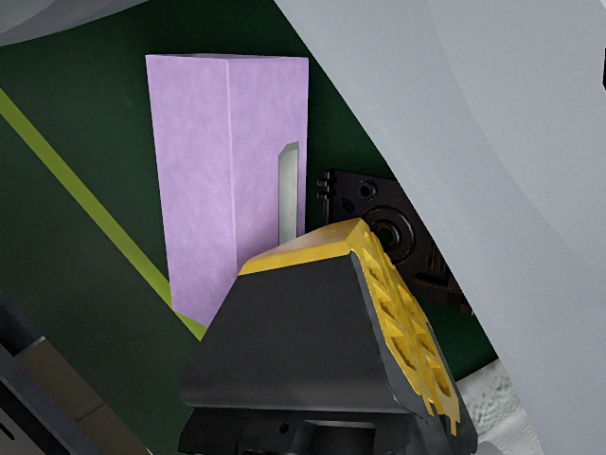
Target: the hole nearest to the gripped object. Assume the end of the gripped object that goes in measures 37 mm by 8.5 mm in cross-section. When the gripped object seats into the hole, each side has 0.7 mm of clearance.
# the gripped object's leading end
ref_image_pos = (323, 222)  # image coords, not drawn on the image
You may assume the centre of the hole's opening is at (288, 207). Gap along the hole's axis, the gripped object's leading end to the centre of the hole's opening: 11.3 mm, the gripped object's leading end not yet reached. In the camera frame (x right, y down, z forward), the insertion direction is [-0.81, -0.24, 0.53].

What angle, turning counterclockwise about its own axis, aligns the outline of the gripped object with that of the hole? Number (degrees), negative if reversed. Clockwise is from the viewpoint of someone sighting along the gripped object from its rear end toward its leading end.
-1
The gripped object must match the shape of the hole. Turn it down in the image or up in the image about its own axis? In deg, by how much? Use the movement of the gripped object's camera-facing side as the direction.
up, 1°
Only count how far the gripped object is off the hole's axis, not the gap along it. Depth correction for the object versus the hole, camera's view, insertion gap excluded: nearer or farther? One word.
nearer
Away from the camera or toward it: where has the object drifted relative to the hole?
Away from it
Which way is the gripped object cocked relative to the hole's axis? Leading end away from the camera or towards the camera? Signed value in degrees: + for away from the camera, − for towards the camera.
0
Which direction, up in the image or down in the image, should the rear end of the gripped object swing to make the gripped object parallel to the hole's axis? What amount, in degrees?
down, 1°
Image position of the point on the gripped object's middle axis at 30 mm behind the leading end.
(406, 243)
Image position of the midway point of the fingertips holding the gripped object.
(351, 226)
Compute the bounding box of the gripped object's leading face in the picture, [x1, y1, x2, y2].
[316, 168, 331, 270]
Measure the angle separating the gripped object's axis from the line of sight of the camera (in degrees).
60°
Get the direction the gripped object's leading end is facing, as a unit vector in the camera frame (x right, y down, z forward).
[-0.81, -0.22, 0.54]
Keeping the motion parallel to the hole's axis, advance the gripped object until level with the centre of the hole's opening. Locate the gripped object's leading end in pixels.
(297, 215)
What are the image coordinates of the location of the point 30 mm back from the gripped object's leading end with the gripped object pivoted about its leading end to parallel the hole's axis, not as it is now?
(406, 245)
